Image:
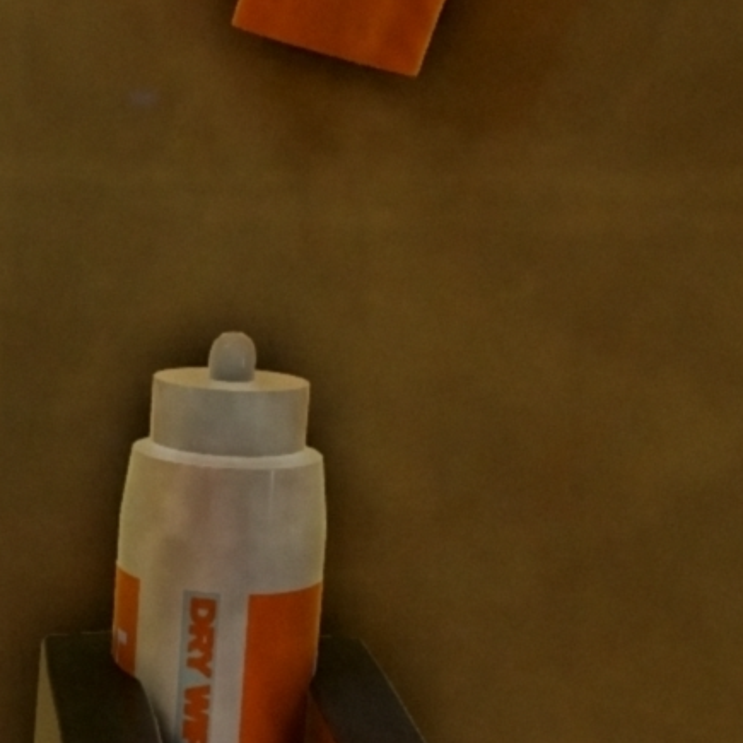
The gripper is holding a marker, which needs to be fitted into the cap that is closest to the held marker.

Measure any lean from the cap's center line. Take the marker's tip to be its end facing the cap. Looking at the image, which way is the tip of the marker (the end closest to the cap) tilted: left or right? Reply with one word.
left
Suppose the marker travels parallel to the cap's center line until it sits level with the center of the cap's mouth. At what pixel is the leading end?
[324, 52]
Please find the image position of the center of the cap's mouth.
[323, 49]
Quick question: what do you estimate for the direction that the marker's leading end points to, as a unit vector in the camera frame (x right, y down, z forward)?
[0.03, -0.98, -0.22]
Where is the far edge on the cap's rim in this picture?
[324, 46]
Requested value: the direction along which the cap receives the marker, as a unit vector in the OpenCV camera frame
[0.25, -0.92, -0.31]
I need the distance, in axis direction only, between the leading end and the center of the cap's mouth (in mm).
23.1 mm
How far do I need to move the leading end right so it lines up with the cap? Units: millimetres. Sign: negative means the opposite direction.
-0.1
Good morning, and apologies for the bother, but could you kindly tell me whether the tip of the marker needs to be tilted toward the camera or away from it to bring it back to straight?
Toward
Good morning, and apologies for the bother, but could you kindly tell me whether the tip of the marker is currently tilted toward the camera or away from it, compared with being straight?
Away
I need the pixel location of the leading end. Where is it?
[234, 331]
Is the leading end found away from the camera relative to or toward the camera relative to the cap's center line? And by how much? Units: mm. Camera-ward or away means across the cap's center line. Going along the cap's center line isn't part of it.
Unclear from this view: somewhere between 10.0 mm toward and 5.0 mm away. A closer look or another angle would help.
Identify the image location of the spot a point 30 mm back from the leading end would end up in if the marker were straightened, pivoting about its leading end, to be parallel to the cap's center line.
[129, 657]
